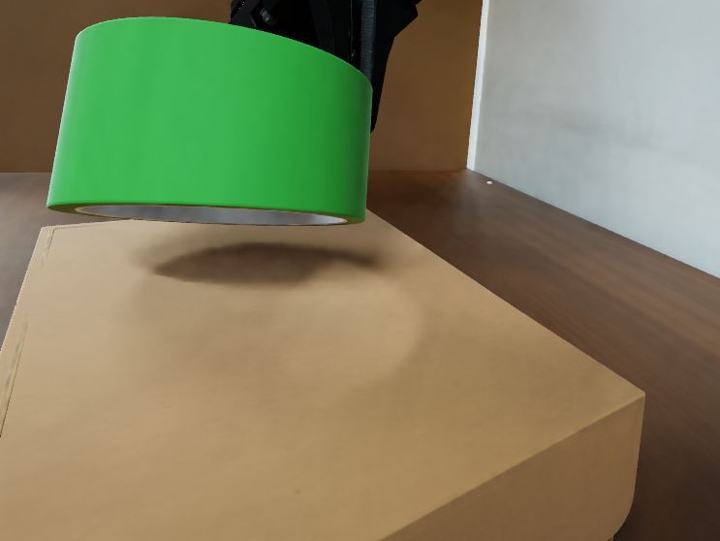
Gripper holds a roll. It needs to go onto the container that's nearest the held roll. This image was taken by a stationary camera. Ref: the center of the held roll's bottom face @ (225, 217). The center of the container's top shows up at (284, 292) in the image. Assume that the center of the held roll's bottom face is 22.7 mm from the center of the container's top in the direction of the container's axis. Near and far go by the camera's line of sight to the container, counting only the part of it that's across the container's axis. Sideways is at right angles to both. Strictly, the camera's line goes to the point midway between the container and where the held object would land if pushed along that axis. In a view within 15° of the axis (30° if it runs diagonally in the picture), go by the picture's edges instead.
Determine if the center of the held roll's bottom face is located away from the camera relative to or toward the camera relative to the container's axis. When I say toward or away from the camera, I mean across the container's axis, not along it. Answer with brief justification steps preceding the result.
Bottom at (225, 217), container at (284, 292)
Gap along the axis ≈ 22.7 mm
Pushed straight on, it lands at (224, 281)
Its miss has a component of 16.2 px away from the camera
Scale that way ≈ 1.25 px/mm
Offset = 16.2 / 1.25 = 13.0 mm
Final answer: Away
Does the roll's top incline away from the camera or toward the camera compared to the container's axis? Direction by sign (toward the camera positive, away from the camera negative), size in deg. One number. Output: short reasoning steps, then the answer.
If it were straight, the roll would be seen about 73° from end-on
It's seen about 94° from end-on
Its top leans 94 - 73 = 21° away from the camera, so its bottom points toward the camera
Final answer: -21
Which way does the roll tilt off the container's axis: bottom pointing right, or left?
Left
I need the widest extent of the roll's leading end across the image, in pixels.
319 px
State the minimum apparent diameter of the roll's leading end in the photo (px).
19 px
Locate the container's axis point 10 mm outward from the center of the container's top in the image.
(285, 264)
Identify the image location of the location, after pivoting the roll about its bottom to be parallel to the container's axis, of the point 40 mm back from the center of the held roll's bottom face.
(227, 97)
